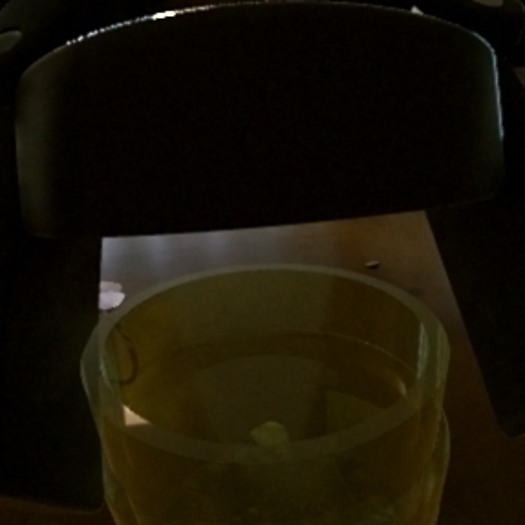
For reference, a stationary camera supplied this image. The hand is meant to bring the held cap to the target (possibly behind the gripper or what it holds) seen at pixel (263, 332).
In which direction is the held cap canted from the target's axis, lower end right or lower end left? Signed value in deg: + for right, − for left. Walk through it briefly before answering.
Lower end at (263, 202)
10 mm back along its center line: (256, 97)
If it were straight, that would be at (261, 96)
The difference has a component of 4.8 px left
At about 10.8 px/mm, that's 4.8 / 10.8 = 0.4 mm
Its back end leans asin(0.4 / 10) = 2° that way, so its lower end points right
So: 2
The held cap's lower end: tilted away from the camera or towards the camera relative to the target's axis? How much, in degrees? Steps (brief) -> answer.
If it were straight, the held cap would be seen about 75° from end-on
It's seen about 87° from end-on
Its back end leans 87 - 75 = 12° away from the camera, so its lower end points towards the camera
So: towards, 12°
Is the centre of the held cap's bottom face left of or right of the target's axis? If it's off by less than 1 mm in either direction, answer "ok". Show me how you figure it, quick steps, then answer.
Lower end at (263, 202), target at (263, 332)
Gap along the axis ≈ 14.0 mm
Pushed straight on, it lands at (269, 331)
Its miss has a component of 6.7 px right
Scale that way ≈ 9.52 px/mm
Offset = 6.7 / 9.52 = 0.7 mm
So: ok
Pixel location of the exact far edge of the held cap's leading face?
(263, 193)
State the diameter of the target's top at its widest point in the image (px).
370 px
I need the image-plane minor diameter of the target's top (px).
197 px
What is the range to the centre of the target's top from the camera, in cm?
5.2 cm
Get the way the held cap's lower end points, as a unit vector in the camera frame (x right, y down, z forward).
[0.07, 0.99, 0.14]
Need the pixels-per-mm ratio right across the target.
9.5
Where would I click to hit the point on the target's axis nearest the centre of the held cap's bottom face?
(256, 203)
